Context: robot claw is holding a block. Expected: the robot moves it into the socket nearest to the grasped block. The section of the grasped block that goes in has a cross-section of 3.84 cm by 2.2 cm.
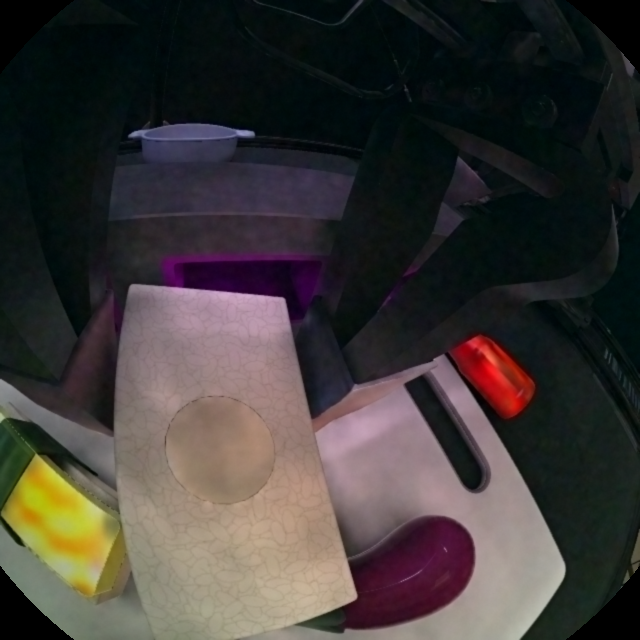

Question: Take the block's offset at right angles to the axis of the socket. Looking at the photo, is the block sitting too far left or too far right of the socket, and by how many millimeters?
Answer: Too far left, 13 mm
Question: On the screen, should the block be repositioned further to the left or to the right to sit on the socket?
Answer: It should be repositioned further to the right.
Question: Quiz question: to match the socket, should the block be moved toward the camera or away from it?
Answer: Away from it
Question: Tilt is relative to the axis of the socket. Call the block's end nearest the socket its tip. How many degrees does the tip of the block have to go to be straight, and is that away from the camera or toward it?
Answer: 8°, away from the camera
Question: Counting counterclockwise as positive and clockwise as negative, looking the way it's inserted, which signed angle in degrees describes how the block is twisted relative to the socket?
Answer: -10°
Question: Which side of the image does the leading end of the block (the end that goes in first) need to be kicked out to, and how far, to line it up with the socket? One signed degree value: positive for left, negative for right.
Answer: 3°
